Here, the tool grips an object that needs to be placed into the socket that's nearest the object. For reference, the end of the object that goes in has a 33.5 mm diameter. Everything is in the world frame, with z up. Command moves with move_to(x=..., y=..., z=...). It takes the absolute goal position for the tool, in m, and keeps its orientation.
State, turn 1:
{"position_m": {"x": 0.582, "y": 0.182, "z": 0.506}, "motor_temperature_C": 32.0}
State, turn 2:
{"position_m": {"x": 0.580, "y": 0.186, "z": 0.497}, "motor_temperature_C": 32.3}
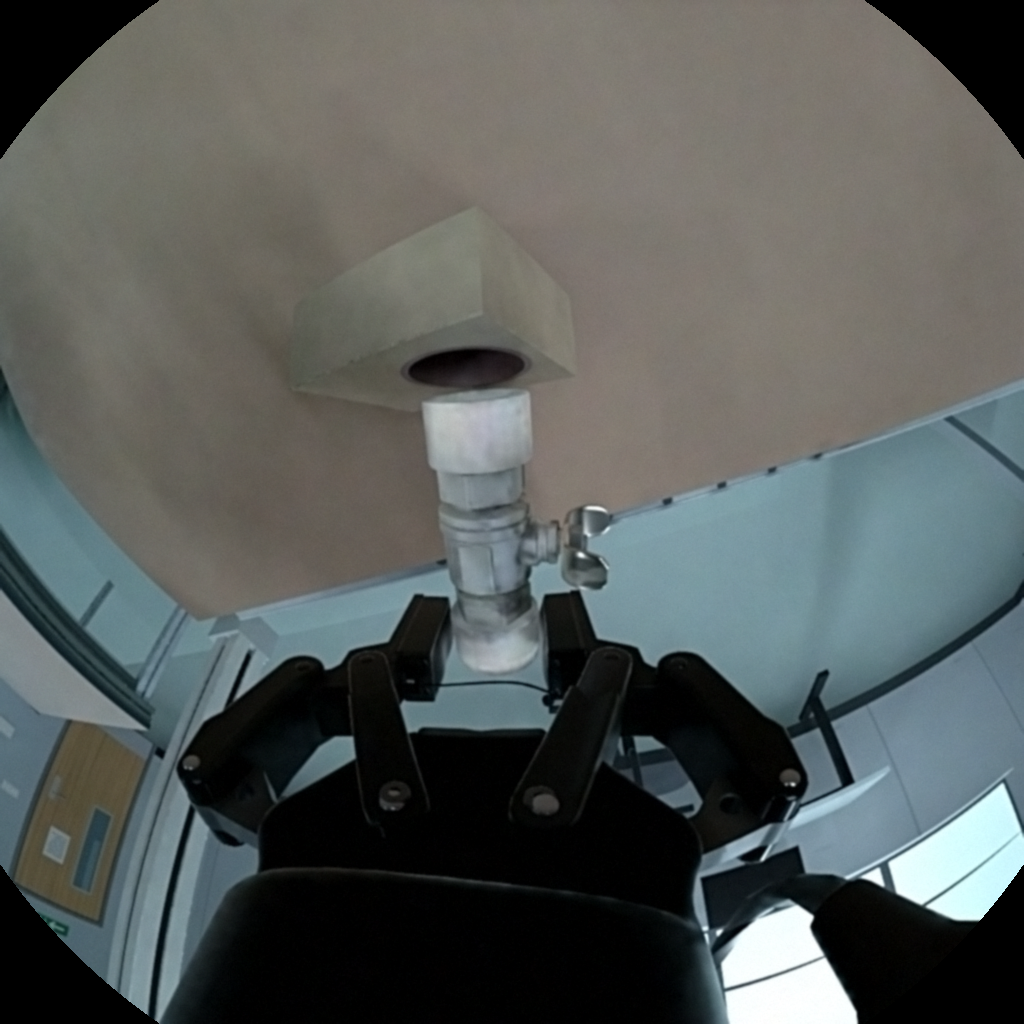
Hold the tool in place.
move_to(x=0.580, y=0.186, z=0.497)

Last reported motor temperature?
32.3 C

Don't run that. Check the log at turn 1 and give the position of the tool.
{"x": 0.582, "y": 0.182, "z": 0.506}

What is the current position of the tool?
{"x": 0.580, "y": 0.186, "z": 0.497}
